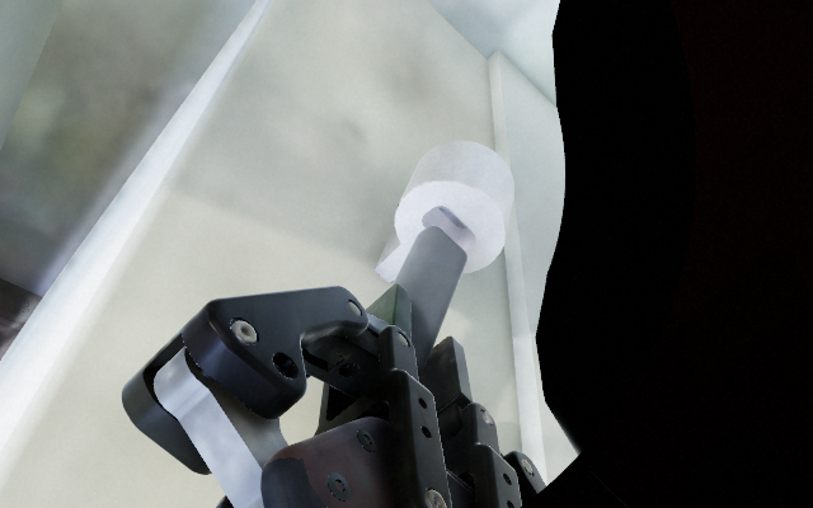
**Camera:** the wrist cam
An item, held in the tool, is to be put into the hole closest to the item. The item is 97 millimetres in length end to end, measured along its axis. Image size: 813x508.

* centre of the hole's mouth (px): (448, 230)
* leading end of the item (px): (445, 241)
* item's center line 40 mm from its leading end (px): (415, 309)
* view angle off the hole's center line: 36.0 degrees
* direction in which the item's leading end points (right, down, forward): [0.34, -0.68, 0.65]
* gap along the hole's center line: 11.1 mm
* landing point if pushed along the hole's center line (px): (449, 227)
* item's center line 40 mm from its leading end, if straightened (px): (425, 302)
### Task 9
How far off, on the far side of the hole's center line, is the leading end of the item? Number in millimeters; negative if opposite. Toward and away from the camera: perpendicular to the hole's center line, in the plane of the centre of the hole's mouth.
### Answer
-1.6
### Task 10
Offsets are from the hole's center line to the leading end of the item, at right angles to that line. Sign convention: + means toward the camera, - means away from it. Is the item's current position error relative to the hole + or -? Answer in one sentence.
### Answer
The error is +.
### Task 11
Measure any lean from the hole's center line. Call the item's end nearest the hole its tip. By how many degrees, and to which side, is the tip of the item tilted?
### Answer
4.3° to the right
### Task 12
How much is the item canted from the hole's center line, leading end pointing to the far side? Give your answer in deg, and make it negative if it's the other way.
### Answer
-9.1
